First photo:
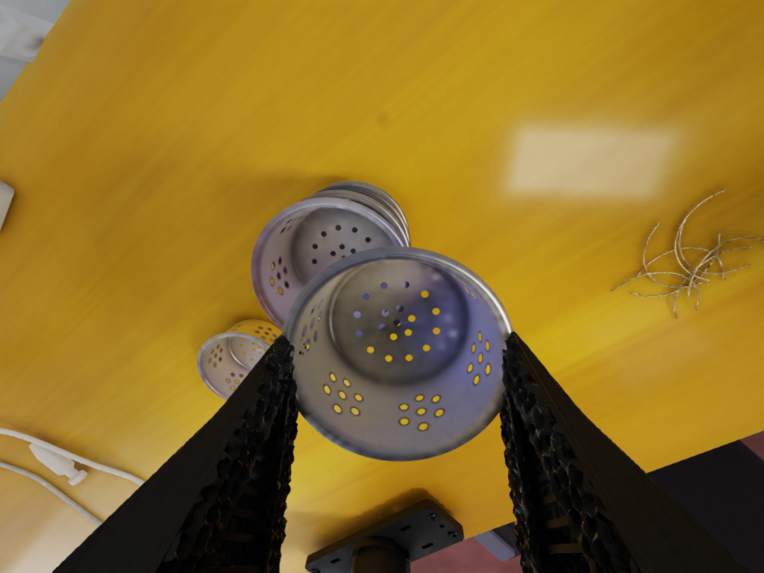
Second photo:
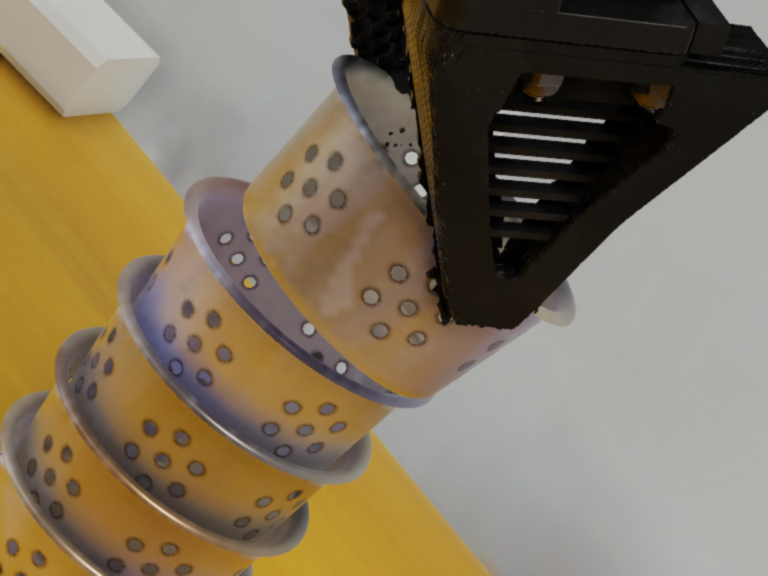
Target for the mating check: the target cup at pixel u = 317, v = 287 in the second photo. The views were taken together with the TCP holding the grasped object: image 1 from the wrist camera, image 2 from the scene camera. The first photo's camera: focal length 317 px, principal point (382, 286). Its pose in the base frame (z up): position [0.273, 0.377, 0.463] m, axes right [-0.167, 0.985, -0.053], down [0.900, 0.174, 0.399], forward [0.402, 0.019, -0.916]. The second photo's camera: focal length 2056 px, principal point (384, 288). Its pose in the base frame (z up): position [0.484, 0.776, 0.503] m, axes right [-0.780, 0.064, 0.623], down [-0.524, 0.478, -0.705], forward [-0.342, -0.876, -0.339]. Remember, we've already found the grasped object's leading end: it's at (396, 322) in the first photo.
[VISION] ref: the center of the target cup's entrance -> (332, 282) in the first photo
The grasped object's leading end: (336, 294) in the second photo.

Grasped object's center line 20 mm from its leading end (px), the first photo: (396, 343)
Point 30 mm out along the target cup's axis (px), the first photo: (316, 314)
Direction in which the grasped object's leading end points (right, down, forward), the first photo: [0.05, -0.26, 0.96]
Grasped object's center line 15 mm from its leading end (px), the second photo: (386, 250)
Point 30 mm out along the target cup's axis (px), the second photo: (398, 193)
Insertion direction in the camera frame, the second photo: [-0.62, 0.70, 0.34]
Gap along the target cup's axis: 14 mm
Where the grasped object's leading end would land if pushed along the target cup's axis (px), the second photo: (297, 339)
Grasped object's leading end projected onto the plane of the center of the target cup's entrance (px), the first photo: (397, 307)
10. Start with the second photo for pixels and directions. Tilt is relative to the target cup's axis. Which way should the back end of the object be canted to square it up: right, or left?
It should be canted left.
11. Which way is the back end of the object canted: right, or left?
It's canted right.
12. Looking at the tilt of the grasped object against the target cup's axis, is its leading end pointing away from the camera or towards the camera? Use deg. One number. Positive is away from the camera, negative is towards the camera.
-4
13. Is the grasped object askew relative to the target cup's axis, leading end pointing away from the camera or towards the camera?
Towards
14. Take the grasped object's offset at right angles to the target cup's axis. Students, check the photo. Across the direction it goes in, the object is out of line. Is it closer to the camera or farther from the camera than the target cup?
Closer
